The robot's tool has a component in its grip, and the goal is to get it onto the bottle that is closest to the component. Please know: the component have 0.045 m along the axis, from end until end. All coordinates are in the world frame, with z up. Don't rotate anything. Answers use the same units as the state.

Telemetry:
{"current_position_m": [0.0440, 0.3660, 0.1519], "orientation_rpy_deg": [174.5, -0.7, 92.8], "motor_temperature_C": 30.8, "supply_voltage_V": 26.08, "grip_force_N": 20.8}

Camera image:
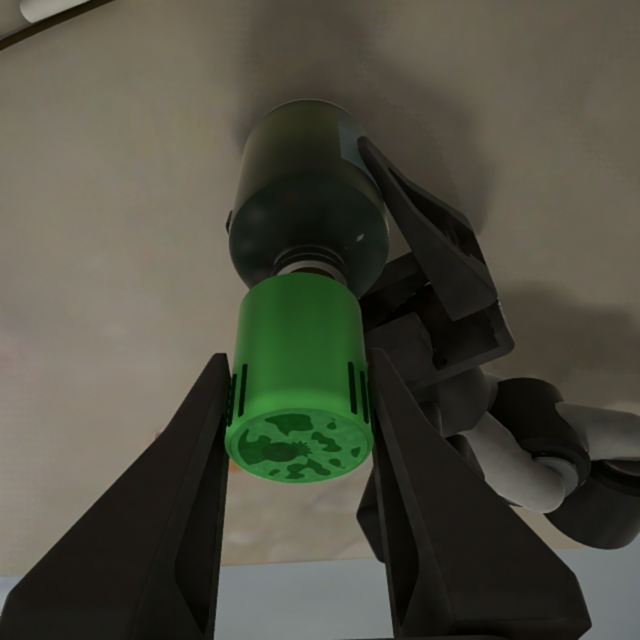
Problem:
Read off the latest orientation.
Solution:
[174.5, -0.7, 92.8]

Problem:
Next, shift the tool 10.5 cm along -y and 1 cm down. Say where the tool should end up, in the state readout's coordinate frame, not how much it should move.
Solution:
[0.0440, 0.2610, 0.1419]

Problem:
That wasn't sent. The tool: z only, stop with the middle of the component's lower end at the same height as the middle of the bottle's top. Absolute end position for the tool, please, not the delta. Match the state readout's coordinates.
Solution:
[0.0440, 0.3660, 0.1285]
